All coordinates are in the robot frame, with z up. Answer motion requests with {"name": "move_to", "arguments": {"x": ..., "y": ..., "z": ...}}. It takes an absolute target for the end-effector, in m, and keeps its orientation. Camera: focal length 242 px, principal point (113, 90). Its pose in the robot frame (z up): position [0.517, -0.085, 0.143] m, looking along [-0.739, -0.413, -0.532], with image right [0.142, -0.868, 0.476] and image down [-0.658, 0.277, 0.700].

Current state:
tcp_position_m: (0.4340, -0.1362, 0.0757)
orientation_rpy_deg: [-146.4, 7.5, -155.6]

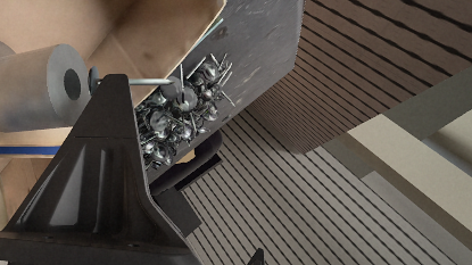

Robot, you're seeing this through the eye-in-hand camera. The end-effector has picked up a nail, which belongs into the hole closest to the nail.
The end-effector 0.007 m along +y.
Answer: {"name": "move_to", "arguments": {"x": 0.4340, "y": -0.1292, "z": 0.0757}}
